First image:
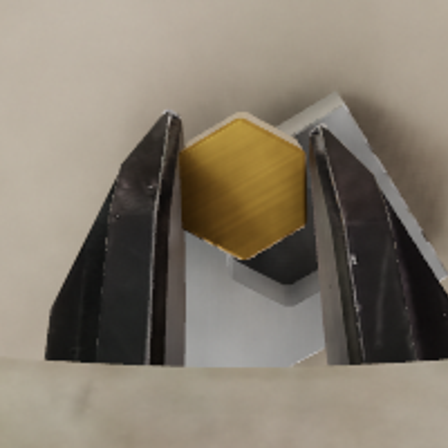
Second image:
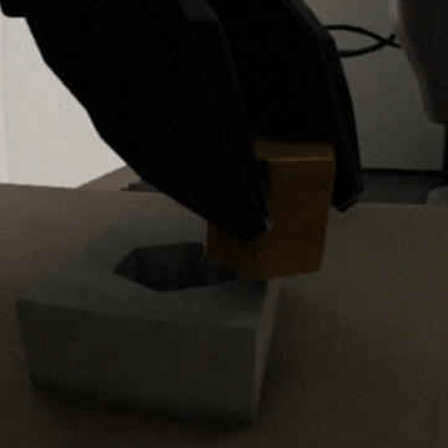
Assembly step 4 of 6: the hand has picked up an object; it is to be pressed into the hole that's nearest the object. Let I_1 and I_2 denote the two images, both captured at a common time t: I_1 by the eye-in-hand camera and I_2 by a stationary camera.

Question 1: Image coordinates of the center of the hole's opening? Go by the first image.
(288, 244)
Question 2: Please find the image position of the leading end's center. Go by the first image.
(243, 174)
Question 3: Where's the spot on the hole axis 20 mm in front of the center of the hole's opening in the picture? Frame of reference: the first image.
(291, 280)
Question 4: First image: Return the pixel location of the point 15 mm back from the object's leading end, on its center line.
(242, 185)
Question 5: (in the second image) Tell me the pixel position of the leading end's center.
(265, 253)
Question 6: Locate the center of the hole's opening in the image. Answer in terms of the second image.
(179, 263)
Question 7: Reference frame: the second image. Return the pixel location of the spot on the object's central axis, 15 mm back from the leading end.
(273, 172)
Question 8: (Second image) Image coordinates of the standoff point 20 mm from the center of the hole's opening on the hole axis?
(175, 158)
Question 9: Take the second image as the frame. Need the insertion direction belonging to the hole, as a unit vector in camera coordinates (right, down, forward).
[0.00, 0.98, 0.18]
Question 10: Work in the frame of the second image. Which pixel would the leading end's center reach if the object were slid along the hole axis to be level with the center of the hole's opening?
(265, 270)
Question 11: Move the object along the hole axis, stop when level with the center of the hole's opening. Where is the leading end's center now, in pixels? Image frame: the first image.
(243, 170)
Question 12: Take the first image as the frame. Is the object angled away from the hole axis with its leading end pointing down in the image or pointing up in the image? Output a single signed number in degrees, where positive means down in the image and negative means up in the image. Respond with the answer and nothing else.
+5.8
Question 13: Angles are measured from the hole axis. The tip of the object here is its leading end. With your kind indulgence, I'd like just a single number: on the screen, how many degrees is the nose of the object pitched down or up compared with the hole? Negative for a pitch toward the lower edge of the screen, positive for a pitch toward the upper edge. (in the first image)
-5.8°
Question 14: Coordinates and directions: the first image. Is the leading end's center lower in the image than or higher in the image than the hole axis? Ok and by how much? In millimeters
14.0 mm higher
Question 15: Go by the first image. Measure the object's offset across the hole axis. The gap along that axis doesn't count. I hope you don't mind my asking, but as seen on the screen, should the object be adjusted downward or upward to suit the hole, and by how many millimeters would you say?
Downward, 14.0 mm
